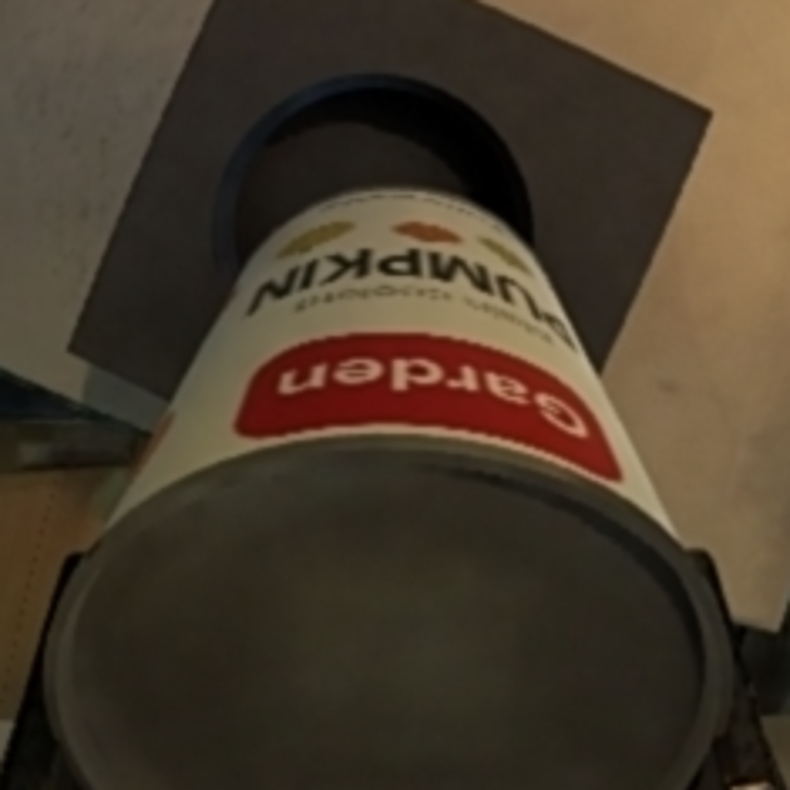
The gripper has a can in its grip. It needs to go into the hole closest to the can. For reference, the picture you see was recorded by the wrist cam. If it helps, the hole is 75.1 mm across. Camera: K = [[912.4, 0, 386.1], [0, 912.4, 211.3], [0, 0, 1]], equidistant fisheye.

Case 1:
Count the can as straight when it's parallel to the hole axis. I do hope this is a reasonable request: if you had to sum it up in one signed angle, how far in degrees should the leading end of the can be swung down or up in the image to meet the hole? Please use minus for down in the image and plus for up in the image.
-12°

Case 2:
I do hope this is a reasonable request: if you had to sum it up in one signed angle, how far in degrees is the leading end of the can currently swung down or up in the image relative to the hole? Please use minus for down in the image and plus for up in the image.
+12°

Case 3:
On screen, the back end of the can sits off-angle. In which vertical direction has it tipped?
Down

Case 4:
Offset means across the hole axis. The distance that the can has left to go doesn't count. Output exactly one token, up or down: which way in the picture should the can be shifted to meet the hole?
up

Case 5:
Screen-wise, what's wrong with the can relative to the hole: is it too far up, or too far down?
It's too far down on the screen.

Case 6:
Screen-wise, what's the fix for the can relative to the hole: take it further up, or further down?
Take it further up on the screen.

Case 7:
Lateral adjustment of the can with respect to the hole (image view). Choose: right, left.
Left

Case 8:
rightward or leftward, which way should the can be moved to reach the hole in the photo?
leftward
